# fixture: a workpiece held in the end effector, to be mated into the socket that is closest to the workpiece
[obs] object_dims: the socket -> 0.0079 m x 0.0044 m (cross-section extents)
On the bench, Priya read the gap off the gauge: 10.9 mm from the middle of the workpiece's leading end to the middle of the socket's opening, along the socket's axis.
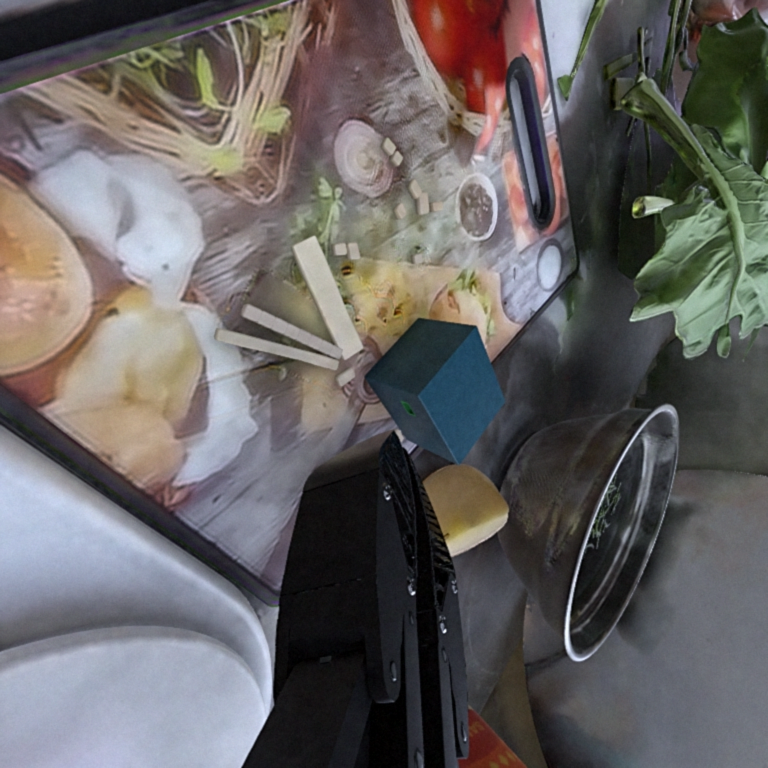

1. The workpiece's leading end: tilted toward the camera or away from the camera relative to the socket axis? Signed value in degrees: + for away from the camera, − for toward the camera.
7
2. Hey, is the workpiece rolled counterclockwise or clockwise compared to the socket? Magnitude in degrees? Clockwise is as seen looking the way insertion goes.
Hard to tell from this view: probably between 22° clockwise and 8° counterclockwise. I'd look again from closer, or from another side.
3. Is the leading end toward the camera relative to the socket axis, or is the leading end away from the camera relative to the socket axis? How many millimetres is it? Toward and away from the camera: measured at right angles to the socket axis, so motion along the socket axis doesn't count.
2 mm away
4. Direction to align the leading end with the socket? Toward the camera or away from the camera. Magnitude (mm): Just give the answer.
2 mm toward
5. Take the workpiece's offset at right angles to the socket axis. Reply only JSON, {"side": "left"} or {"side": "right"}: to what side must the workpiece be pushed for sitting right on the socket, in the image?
{"side": "left"}
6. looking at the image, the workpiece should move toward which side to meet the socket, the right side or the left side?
the left side
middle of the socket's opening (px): (408, 408)
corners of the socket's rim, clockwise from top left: (401, 401), (408, 404), (414, 415), (408, 412)
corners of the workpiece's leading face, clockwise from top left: (393, 426), (399, 428), (404, 438), (399, 436)
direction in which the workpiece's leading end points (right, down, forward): [0.61, -0.65, 0.45]
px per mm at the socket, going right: 2.2
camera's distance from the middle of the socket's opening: 17.2 cm
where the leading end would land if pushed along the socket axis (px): (413, 415)
